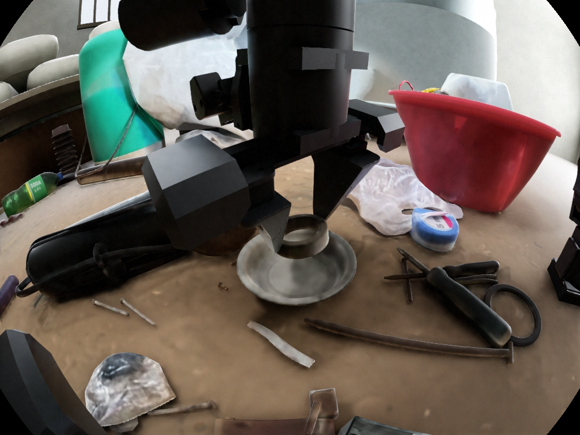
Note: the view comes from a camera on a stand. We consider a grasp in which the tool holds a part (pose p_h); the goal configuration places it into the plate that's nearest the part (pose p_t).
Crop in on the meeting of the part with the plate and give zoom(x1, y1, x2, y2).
zoom(170, 150, 380, 360)
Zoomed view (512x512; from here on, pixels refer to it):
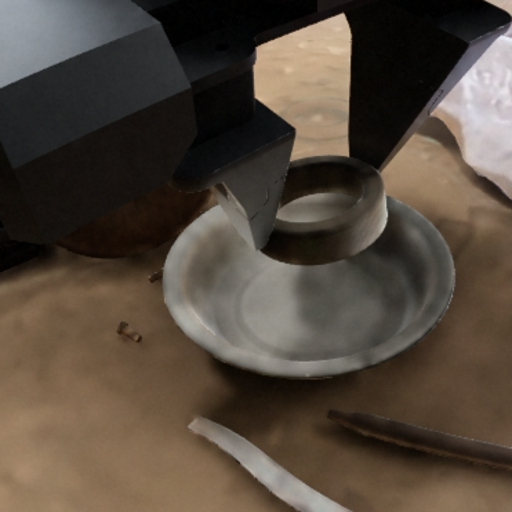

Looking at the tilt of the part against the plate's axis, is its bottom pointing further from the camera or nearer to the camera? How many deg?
0 degrees

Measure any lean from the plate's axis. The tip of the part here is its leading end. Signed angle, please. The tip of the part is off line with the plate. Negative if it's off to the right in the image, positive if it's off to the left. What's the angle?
-7°

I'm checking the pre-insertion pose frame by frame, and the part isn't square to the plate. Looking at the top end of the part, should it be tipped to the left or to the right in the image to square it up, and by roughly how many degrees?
To the right, about 7°

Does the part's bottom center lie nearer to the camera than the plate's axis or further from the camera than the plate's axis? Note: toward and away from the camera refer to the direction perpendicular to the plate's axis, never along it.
further

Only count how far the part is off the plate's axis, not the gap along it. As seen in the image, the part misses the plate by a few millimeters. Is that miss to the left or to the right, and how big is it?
To the right, 4 mm

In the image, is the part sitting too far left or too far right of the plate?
Right
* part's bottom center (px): [318, 221]
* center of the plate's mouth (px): [307, 259]
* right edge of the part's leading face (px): [386, 212]
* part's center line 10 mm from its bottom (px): [314, 198]
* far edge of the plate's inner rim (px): [306, 186]
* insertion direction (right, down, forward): [0.05, 0.86, 0.50]
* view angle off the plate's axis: 50 degrees
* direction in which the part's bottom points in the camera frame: [0.17, 0.85, 0.49]
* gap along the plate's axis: 10 mm
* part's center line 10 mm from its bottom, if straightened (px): [318, 198]
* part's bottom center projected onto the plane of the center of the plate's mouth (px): [319, 244]
